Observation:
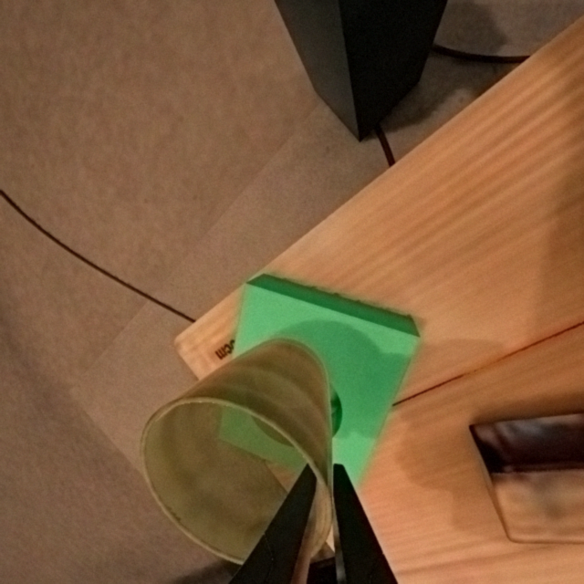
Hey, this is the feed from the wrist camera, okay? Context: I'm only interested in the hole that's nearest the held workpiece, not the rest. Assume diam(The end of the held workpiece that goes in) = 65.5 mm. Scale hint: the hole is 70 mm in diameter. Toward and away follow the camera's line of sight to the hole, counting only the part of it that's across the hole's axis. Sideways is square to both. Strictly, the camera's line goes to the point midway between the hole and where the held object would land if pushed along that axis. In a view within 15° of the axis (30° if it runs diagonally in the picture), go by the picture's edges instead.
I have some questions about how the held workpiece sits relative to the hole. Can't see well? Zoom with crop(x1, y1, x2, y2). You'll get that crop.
crop(110, 190, 410, 490)
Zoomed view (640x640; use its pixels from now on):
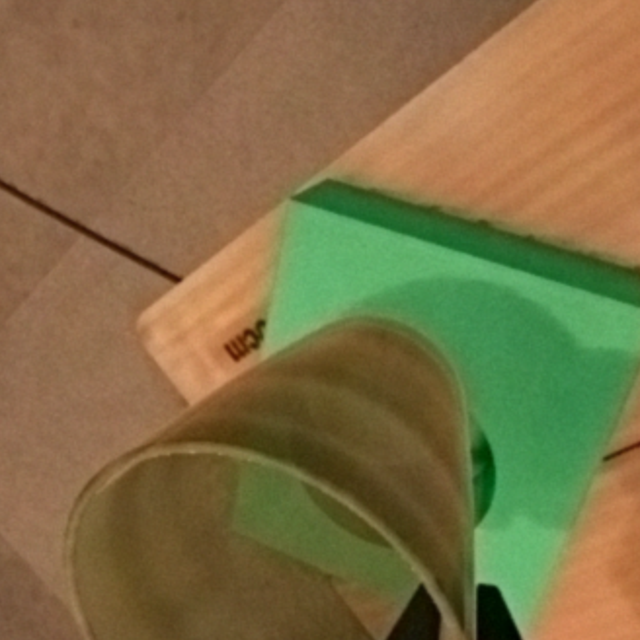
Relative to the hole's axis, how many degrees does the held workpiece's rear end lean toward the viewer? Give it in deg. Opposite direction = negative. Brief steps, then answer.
If it were straight, the held workpiece would be seen about 36° from end-on
It's seen about 36° from end-on
Its rear end leans 36 - 36 = 0°
Answer: 0
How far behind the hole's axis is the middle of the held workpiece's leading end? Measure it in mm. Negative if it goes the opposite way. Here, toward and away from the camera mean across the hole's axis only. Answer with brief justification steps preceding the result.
Leading end at (378, 392), hole at (387, 461)
Gap along the axis ≈ 4.7 mm
Pushed straight in, it lands at (382, 384)
Its miss has a component of 66.2 px toward the viewer
Scale that way ≈ 2.56 px/mm
Offset = 66.2 / 2.56 = 25.9 mm
Answer: -25.9
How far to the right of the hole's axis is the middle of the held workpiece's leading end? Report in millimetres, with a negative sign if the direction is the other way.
-12.0
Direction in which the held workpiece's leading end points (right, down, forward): [0.27, -0.26, 0.93]
